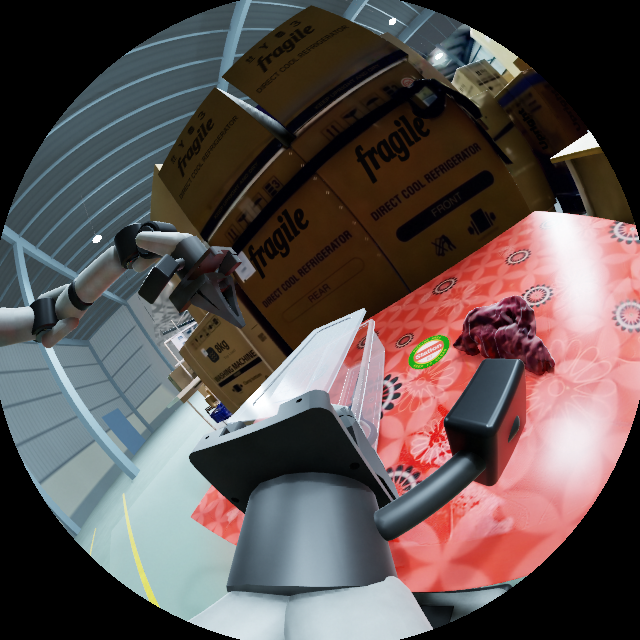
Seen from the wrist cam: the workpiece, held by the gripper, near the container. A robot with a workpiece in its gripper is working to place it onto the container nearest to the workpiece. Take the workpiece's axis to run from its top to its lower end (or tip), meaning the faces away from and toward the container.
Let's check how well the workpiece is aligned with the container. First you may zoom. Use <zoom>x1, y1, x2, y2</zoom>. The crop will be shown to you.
<zoom>170, 250, 430, 510</zoom>
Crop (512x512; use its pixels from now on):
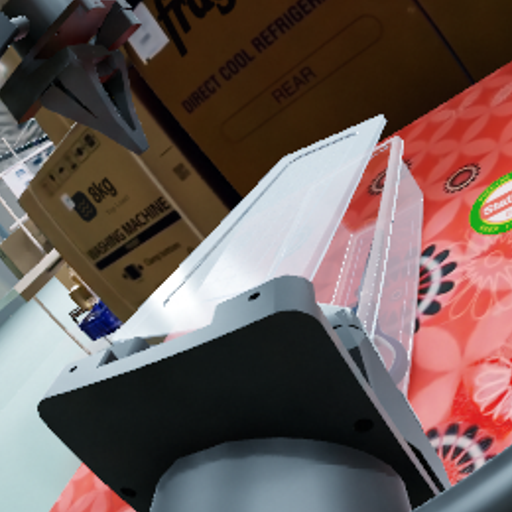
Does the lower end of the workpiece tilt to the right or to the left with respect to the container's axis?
left
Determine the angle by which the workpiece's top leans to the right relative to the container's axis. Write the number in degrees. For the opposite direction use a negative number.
11
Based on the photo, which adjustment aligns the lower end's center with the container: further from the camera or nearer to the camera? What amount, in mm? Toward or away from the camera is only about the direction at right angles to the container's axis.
Unclear from this view: somewhere between 3.0 mm nearer and 13.0 mm further. A closer look or another angle would help.
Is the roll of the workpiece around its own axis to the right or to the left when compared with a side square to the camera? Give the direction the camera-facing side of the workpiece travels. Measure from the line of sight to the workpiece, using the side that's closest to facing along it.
left
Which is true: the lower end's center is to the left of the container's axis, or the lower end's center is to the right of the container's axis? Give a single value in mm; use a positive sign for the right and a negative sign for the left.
-0.2
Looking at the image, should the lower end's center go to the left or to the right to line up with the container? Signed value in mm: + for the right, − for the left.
0.2
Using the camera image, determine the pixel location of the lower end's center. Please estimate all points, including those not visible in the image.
[286, 207]
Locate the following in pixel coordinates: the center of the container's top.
[322, 247]
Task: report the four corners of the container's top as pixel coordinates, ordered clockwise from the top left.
[309, 187], [399, 133], [351, 387], [194, 416]
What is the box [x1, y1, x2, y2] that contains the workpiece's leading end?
[113, 119, 387, 351]
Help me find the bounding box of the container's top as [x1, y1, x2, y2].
[194, 133, 399, 416]
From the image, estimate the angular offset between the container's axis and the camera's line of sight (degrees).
67
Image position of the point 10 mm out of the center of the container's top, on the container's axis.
[313, 238]
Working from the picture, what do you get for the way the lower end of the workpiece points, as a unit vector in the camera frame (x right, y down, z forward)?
[0.47, 0.87, 0.14]
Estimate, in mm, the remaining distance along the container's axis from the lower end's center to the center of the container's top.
40.8 mm
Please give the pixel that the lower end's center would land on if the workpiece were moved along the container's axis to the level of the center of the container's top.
[321, 247]
